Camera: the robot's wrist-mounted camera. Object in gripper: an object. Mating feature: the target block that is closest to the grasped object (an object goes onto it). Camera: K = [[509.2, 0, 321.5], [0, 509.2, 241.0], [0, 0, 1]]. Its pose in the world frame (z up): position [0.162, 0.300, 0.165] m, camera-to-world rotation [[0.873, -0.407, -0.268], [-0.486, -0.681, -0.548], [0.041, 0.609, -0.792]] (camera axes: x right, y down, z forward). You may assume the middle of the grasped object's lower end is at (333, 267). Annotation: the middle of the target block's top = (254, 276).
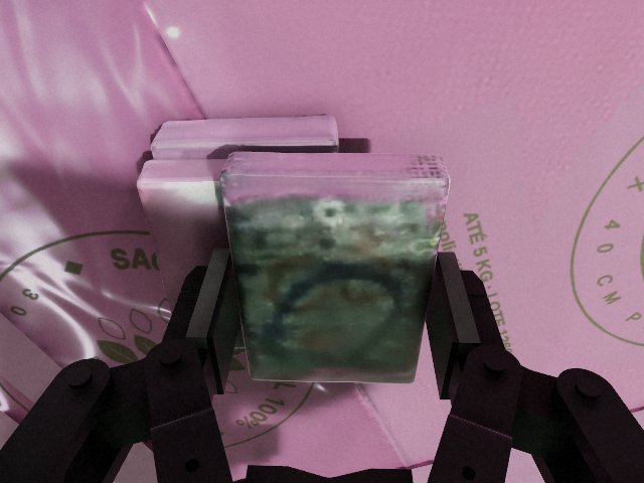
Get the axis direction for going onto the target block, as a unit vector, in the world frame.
[0.00, 0.00, -1.00]

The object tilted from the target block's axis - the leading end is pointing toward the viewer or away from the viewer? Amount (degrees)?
0.7° toward

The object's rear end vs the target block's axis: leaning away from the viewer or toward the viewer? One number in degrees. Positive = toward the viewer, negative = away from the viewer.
-0.7

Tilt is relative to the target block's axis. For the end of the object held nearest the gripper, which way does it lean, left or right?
left

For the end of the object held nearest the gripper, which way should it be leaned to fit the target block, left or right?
right

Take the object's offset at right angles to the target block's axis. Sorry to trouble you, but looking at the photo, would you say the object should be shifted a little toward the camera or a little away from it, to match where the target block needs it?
away

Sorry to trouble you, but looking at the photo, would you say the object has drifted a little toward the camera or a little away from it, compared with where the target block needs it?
toward

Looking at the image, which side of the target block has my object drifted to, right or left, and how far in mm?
Right, 24.9 mm

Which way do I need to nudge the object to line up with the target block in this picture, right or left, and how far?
Left, 24.9 mm

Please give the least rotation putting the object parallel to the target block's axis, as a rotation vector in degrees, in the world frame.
[2, 4, 0]

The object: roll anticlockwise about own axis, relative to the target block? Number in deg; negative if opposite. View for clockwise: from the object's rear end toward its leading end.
-0.6

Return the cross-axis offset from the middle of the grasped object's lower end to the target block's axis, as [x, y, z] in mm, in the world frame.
[-25.0, 6.9, 0.0]
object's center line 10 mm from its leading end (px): (333, 289)
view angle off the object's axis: 40.9°
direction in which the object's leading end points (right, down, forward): [0.03, -0.62, 0.79]
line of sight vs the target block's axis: 41.6°
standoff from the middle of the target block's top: 3.8 mm
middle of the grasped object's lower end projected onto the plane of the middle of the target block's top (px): (332, 259)
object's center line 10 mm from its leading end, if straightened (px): (335, 289)
